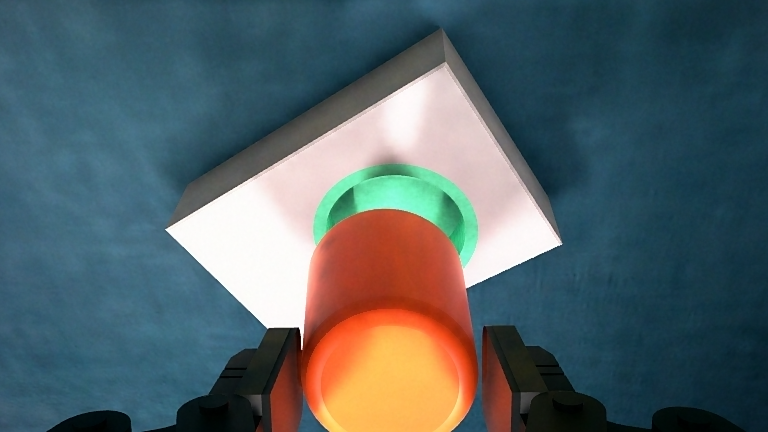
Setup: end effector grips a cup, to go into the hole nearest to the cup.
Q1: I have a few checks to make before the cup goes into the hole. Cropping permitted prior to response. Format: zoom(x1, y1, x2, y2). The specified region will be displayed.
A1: zoom(170, 12, 590, 432)
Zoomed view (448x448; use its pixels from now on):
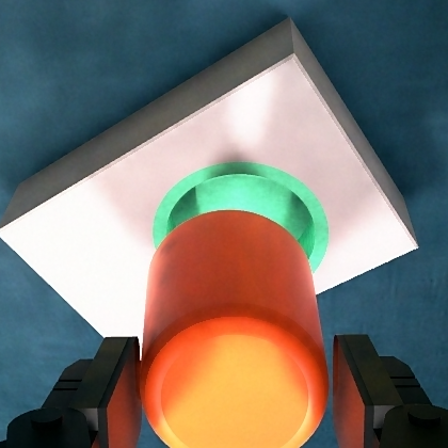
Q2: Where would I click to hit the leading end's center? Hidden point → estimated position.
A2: (229, 287)
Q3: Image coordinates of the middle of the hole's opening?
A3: (240, 237)
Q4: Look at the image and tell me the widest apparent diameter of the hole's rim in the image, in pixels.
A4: 149
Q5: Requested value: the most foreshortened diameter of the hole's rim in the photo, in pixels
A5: 119
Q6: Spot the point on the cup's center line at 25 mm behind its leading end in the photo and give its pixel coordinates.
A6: (229, 331)
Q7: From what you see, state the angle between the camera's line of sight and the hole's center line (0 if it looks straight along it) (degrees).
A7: 37
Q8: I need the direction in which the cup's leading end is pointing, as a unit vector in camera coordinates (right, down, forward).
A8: [0.01, -0.34, 0.94]
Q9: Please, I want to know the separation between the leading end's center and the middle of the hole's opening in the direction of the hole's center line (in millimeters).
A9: 28.3
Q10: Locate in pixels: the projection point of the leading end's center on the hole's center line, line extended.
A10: (238, 298)
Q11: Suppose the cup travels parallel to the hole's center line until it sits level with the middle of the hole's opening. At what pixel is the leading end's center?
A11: (232, 227)
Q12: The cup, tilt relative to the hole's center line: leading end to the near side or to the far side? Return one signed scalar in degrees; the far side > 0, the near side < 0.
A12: +15
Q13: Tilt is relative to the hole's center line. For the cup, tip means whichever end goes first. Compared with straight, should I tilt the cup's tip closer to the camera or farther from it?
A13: Closer to the camera.
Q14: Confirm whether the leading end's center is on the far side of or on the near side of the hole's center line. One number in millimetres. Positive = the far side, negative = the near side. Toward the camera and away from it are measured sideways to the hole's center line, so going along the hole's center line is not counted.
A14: -3.9
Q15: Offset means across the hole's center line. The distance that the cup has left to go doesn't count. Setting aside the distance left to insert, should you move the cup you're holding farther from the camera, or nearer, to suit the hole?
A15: Farther
